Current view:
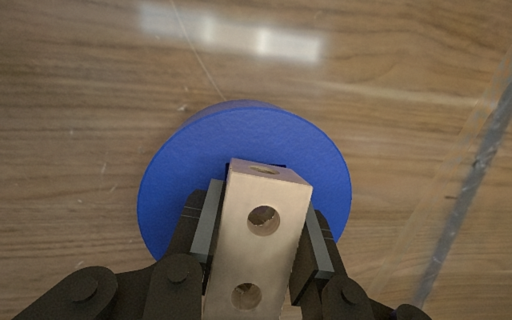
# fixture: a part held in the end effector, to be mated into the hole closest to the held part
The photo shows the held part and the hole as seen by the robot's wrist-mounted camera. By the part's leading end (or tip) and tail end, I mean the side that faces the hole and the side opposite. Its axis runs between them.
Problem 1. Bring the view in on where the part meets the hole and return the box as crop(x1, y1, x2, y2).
crop(100, 70, 350, 320)
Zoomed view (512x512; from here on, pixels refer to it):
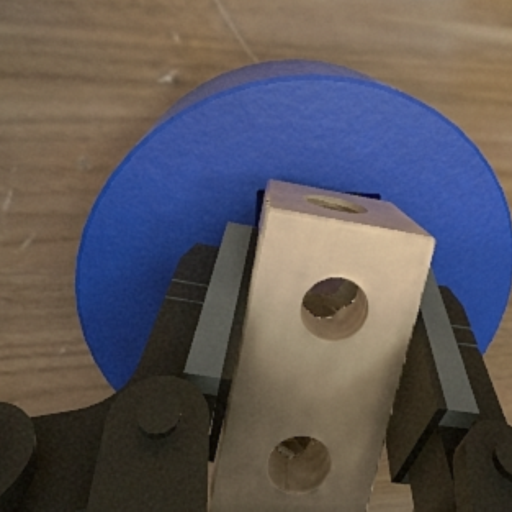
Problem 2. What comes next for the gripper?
Swing the part's tail end 10° to the far side, pivoting on its leading end. Turn it 8° counterclockwise, as seen from its tail end. Shift the part 2 mm right and 7 mm to the far side. Then push it straight in.
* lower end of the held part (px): (304, 313)
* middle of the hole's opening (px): (309, 298)
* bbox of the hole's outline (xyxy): [246, 189, 381, 392]
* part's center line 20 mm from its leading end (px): (311, 358)
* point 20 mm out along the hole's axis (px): (320, 346)
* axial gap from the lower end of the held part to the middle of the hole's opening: 16 mm
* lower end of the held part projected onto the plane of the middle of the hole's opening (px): (297, 277)
